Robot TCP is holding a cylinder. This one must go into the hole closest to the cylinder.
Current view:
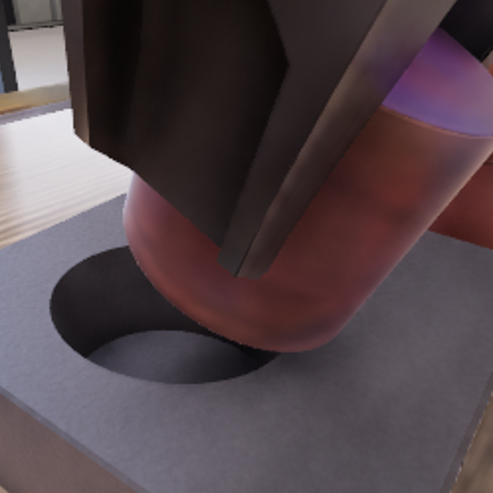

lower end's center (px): [237, 252]
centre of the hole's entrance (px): [171, 300]
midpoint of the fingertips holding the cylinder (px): [288, 158]
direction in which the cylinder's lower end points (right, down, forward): [-0.35, 0.62, 0.70]
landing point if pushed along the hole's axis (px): [234, 309]
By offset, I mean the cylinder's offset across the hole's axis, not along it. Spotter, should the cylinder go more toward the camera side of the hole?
No
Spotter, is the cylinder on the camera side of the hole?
Yes
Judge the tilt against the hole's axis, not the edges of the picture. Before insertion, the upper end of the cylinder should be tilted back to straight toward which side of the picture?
Left
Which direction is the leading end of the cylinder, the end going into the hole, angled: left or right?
left
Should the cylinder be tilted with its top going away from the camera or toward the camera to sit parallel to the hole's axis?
away
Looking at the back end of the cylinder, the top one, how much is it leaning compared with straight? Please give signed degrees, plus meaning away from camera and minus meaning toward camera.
-16°
